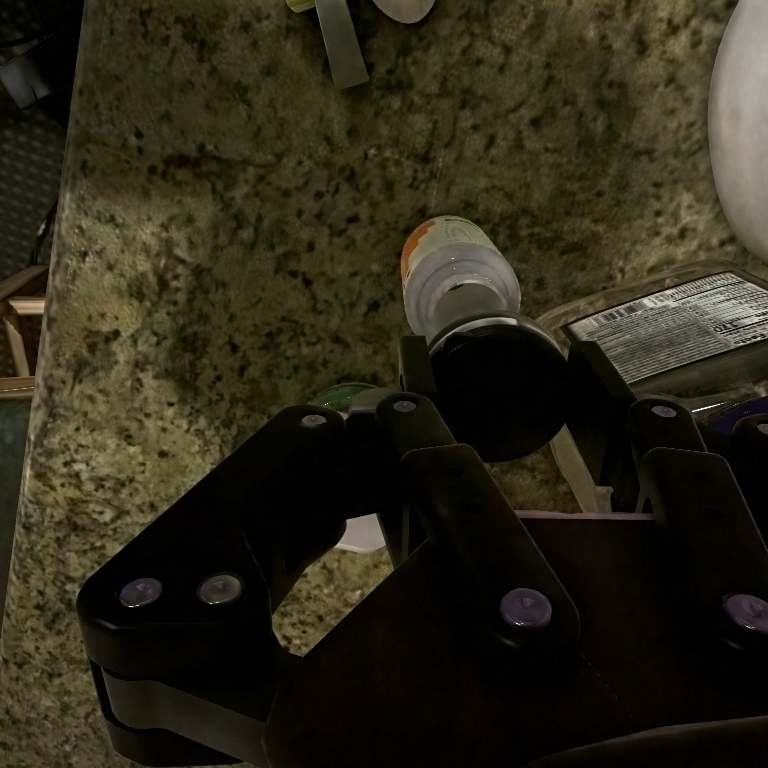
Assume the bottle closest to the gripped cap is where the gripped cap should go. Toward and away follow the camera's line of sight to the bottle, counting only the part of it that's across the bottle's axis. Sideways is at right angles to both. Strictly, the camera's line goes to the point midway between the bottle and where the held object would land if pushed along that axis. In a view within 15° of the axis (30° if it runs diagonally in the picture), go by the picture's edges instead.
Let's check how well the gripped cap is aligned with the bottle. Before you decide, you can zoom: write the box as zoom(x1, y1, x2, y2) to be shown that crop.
zoom(260, 160, 630, 530)
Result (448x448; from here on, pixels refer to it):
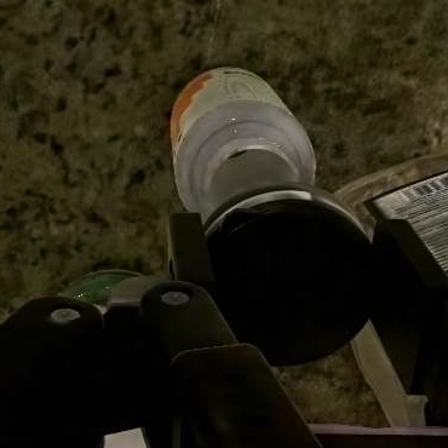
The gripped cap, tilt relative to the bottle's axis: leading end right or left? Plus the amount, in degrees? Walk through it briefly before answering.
Leading end at (278, 262)
10 mm back along its center line: (284, 283)
If it were straight, that would be at (285, 280)
The difference has a component of 2.2 px left
At about 4.66 px/mm, that's 2.2 / 4.66 = 0.5 mm
Its back end leans asin(0.5 / 10) = 3° that way, so its leading end points right
=> 3° right
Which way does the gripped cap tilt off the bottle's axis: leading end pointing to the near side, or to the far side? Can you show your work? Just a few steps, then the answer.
If it were straight, the gripped cap would be seen about 25° from end-on
It's seen about 29° from end-on
Its back end leans 29 - 25 = 4° to the far side, so its leading end points to the near side
=> near side
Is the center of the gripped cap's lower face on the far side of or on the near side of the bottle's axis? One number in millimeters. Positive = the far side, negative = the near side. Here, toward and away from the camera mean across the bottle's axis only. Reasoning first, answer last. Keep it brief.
Leading end at (278, 262), bottle at (253, 192)
Gap along the axis ≈ 78.0 mm
Pushed straight on, it lands at (241, 167)
Its miss has a component of 27.1 px to the near side
Scale that way ≈ 2.92 px/mm
Offset = 27.1 / 2.92 = 9.3 mm
=> -9.3
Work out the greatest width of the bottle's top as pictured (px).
98
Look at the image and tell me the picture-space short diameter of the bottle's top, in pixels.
90
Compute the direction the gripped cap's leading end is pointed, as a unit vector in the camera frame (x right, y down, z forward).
[0.02, -0.47, 0.88]
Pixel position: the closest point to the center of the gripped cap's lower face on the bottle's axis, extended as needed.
(293, 295)
